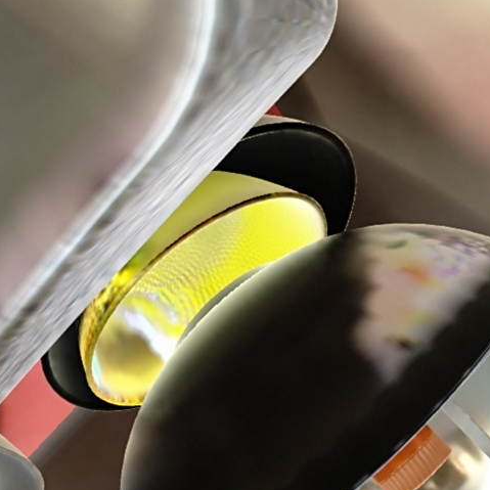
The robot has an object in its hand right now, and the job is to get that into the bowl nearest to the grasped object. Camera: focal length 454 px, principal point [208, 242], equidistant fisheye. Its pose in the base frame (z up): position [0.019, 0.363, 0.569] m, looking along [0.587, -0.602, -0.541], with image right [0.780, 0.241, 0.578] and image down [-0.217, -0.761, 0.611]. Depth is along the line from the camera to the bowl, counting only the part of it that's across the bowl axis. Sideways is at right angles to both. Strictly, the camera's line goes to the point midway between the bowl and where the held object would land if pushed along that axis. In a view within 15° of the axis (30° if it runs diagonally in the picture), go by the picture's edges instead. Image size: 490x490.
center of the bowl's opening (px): [217, 313]
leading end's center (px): [238, 324]
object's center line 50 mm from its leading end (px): [326, 419]
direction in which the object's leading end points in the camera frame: [-0.60, -0.60, 0.54]
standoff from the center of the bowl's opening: 7.5 mm
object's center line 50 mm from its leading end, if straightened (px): [324, 421]
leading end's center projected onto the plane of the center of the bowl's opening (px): [226, 311]
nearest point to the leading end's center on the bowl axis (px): [229, 326]
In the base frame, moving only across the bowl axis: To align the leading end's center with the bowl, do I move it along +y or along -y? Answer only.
+y
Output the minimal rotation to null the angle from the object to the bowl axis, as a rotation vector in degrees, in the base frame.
[1, -1, 0]
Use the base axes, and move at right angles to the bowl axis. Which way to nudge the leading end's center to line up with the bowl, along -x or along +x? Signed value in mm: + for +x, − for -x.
-4.8
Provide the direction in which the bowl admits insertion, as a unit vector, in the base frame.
[0.00, 0.00, -1.00]
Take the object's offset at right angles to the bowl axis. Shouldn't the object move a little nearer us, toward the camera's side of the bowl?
Yes
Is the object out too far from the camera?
Yes
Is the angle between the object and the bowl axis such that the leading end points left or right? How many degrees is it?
left, 1°
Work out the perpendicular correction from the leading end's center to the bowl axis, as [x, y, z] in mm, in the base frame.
[-4.8, 0.9, 0.0]
